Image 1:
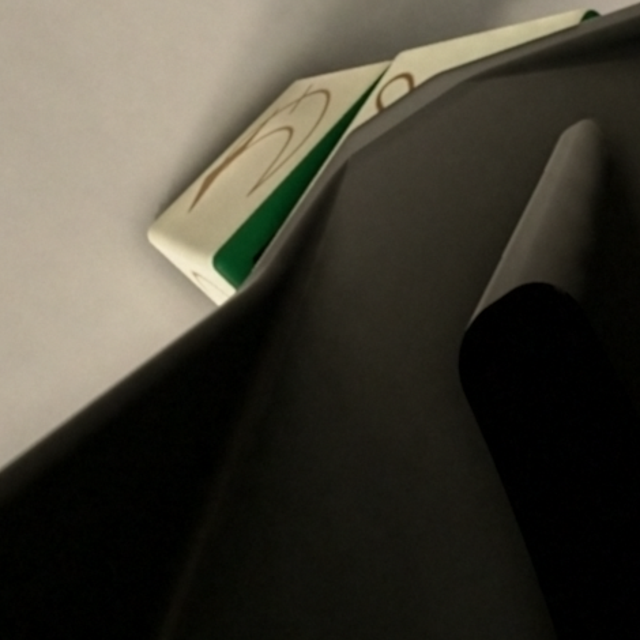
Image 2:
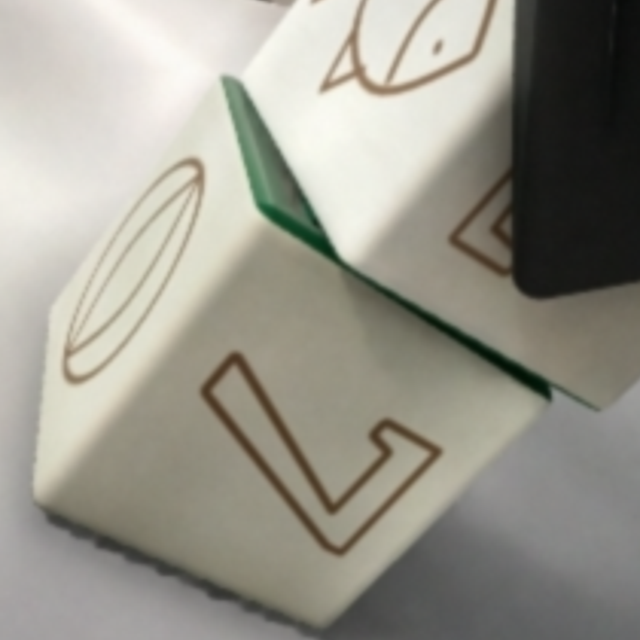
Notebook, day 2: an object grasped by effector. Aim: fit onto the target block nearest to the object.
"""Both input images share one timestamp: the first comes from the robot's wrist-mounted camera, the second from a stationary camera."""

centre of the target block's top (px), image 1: (400, 247)
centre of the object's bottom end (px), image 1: (425, 237)
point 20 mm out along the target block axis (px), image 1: (516, 272)
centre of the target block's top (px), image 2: (381, 221)
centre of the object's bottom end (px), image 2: (412, 245)
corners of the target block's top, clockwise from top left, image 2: (220, 63), (458, 232), (565, 404), (260, 204)
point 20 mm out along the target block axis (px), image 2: (549, 23)
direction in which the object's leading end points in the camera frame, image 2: [-0.61, 0.71, 0.37]
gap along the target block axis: 0.2 mm
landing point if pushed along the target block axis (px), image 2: (410, 247)
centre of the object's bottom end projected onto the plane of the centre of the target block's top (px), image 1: (424, 237)
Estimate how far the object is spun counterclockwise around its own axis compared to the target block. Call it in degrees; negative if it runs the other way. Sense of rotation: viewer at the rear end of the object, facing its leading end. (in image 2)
9
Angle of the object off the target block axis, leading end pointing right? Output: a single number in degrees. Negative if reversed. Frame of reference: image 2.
0
